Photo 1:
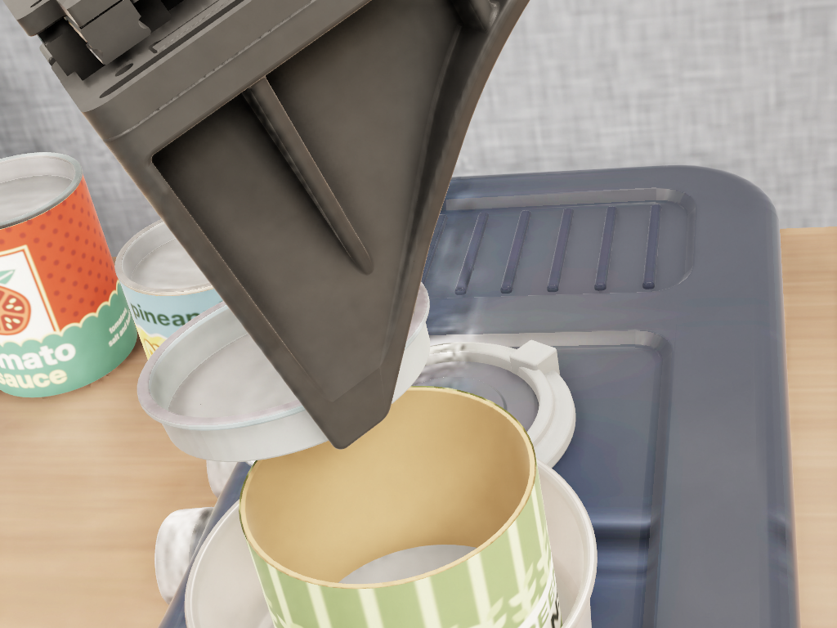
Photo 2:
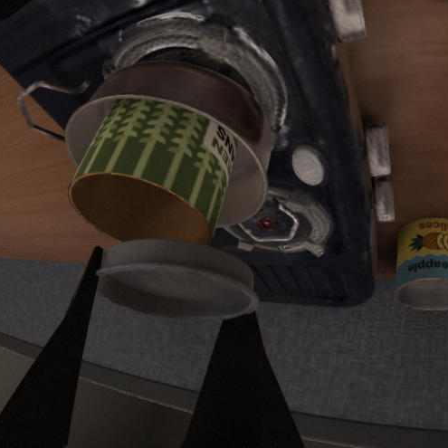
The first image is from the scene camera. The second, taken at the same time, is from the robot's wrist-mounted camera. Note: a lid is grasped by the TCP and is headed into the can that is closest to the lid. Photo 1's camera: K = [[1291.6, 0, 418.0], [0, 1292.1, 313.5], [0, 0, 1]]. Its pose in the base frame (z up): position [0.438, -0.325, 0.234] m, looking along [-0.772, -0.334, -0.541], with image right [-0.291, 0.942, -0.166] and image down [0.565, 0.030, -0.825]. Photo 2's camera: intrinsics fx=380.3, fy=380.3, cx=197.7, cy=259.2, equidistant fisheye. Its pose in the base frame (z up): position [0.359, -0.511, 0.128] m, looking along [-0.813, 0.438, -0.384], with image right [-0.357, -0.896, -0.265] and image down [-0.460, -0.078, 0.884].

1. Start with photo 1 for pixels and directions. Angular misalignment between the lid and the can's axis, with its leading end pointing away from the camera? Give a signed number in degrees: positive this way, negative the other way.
-7.7
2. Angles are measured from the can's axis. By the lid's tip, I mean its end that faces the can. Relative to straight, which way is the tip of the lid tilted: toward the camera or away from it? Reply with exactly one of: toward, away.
toward
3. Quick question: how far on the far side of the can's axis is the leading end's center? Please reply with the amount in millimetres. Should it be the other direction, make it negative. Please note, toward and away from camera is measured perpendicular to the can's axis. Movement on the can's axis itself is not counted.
17.5
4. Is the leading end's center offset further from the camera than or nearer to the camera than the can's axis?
further
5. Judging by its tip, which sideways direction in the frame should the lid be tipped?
Left
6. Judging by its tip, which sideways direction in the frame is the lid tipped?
Right
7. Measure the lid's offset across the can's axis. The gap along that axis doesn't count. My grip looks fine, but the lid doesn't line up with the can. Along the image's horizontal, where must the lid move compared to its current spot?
To the right of it.
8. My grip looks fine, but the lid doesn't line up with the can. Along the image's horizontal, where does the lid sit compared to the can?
To the left of it.
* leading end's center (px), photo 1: (298, 380)
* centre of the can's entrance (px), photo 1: (386, 478)
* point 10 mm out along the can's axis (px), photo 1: (377, 441)
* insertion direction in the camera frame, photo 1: [0.17, 0.82, 0.54]
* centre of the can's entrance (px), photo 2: (138, 219)
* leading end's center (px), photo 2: (176, 272)
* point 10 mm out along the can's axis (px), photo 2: (130, 240)
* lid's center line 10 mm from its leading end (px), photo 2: (173, 296)
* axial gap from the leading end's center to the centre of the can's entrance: 17.5 mm
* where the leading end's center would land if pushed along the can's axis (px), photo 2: (189, 233)
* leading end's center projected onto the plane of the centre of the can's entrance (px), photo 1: (315, 444)
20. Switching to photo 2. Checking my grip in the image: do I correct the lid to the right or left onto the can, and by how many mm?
Left, 21.4 mm
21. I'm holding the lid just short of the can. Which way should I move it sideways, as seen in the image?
Left.
